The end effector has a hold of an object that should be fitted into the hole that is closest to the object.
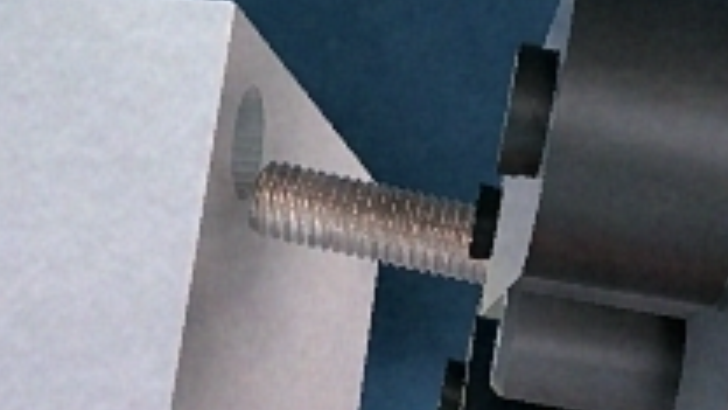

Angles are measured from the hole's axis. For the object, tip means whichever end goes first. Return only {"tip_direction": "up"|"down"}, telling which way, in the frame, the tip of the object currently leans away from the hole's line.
{"tip_direction": "up"}
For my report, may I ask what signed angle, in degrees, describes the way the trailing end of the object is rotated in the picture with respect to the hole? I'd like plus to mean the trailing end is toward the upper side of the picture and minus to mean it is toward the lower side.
-7.1°
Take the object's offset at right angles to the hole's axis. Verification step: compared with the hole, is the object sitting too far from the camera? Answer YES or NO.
NO
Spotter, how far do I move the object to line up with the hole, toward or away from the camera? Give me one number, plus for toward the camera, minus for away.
-5.6 mm
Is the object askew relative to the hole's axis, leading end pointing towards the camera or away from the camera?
towards
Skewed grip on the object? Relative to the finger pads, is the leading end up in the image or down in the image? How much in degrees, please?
up, 0.1°
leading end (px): [257, 196]
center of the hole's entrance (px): [248, 142]
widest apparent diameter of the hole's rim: 116 px
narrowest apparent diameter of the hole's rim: 31 px
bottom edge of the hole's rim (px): [242, 200]
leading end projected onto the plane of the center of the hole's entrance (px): [228, 193]
